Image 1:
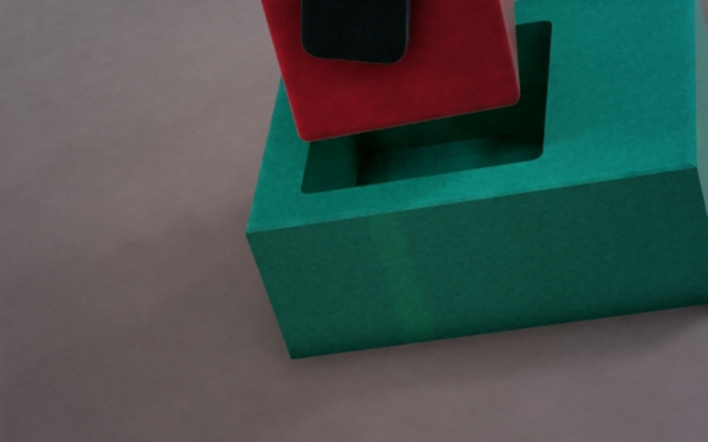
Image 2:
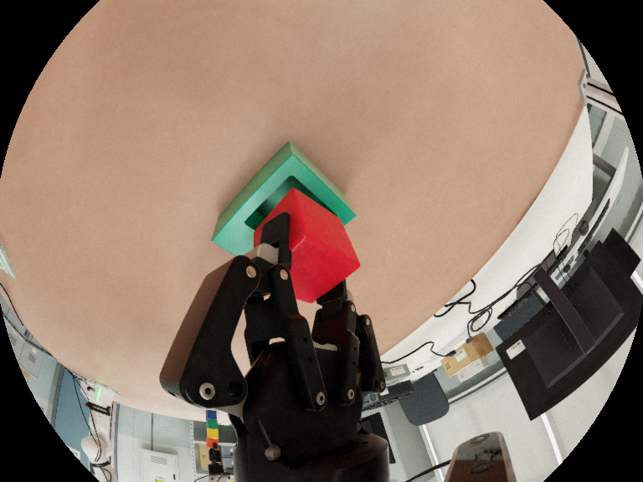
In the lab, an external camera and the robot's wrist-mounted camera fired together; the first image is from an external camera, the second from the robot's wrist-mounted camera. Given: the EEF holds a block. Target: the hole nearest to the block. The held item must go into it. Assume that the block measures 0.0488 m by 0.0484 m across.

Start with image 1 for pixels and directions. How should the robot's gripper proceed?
Swing the block's rear end 3 deg to the left and 3 deg toward the viewer, pivoting on its leading end. Turn it 6 deg clockwise, as seen from its rear end. Shift the block 2.9 mm toward the viewer. Then push it straight in.
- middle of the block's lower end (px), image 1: (410,70)
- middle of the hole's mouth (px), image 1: (429,104)
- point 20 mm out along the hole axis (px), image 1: (407,30)
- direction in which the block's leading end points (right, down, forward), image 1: [0.22, 0.82, 0.53]
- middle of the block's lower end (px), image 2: (297,225)
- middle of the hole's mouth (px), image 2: (291,219)
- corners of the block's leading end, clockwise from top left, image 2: (292,185), (341,218), (301,255), (252,232)
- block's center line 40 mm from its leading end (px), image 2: (305,265)
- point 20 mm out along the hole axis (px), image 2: (294,235)
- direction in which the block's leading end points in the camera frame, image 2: [-0.21, -0.68, 0.70]
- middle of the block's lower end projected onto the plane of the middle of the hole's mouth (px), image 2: (296,219)
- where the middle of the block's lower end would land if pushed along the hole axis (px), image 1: (419,100)
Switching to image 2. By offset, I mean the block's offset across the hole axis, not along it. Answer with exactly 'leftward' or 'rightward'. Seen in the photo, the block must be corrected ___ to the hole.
leftward
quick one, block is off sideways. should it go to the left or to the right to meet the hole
to the left
